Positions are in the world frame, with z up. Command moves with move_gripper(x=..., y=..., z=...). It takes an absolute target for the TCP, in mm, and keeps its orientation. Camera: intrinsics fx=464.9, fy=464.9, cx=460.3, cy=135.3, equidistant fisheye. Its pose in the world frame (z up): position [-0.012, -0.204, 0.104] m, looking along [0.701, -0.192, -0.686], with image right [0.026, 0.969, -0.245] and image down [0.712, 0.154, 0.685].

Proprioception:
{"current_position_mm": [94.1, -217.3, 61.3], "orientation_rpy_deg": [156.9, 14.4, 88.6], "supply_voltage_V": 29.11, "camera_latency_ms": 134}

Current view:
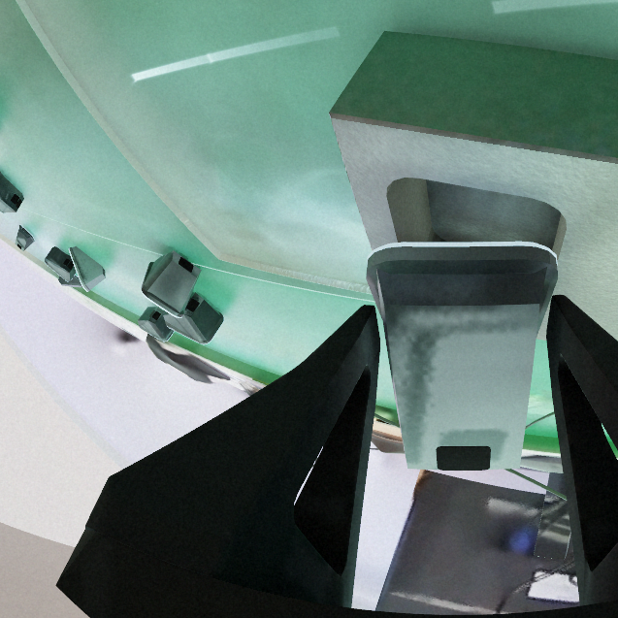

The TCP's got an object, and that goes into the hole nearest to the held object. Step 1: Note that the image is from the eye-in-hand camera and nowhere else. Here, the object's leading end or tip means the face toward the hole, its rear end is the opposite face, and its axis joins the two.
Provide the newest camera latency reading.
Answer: 134 ms

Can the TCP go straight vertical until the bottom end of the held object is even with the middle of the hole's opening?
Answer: move_gripper(x=94.1, y=-217.3, z=49.9)

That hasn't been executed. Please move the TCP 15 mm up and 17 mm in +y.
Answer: move_gripper(x=94.1, y=-200.3, z=76.3)
